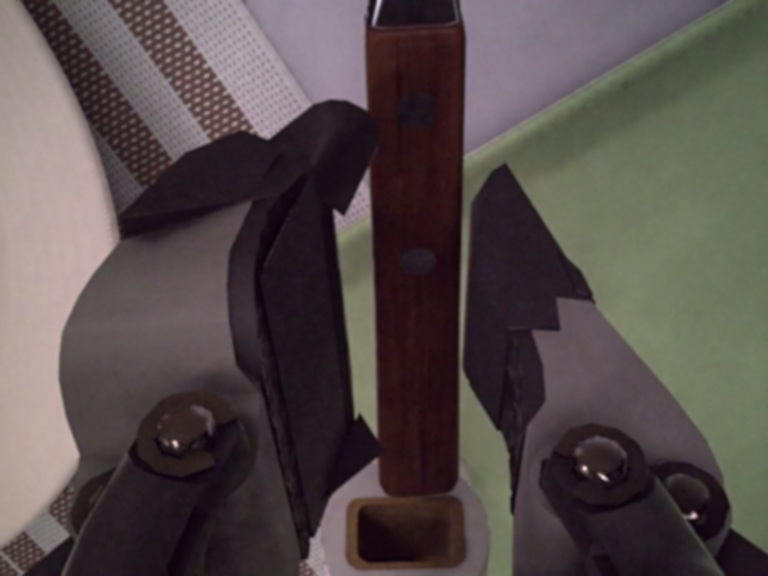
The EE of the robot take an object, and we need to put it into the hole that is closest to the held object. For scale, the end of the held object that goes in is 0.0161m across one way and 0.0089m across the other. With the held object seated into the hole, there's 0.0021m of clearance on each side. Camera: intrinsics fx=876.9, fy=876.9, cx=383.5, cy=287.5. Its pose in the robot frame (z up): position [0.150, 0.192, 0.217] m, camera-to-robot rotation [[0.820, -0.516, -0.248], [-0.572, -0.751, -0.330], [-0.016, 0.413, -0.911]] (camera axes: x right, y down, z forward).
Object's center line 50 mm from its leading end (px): (416, 300)
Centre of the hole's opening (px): (405, 531)
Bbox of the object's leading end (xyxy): [383, 463, 453, 501]
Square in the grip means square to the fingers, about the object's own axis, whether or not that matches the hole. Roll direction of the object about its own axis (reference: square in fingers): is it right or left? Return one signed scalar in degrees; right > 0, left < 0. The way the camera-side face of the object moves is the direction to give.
4
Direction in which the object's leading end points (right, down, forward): [0.03, 0.74, 0.67]
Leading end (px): (417, 481)
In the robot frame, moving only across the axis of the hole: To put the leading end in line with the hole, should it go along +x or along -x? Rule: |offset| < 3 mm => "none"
-x
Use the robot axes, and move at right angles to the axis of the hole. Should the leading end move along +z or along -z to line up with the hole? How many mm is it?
+z, 4 mm
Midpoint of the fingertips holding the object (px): (416, 213)
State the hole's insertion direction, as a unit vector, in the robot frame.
[-0.49, -0.76, -0.44]
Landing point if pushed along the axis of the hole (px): (418, 509)
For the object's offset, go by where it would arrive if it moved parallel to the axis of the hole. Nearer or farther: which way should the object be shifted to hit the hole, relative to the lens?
Nearer
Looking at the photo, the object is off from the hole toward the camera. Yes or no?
No
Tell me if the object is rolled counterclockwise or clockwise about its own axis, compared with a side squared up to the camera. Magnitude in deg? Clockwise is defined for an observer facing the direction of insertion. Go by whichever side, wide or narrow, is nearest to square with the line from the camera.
Counterclockwise, 4°
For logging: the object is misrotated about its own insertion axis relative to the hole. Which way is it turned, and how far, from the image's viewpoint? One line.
counterclockwise 3 degrees
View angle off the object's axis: 36°
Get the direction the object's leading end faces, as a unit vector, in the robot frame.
[-0.52, -0.80, -0.30]
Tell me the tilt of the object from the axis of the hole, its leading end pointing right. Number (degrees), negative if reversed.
-1
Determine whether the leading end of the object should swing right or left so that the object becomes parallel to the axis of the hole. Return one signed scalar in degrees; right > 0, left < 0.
1
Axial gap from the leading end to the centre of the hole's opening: 13 mm
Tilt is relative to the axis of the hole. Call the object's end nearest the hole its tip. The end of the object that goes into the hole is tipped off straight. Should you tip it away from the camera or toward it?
away
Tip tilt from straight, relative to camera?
8° toward the camera.
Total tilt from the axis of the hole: 8°
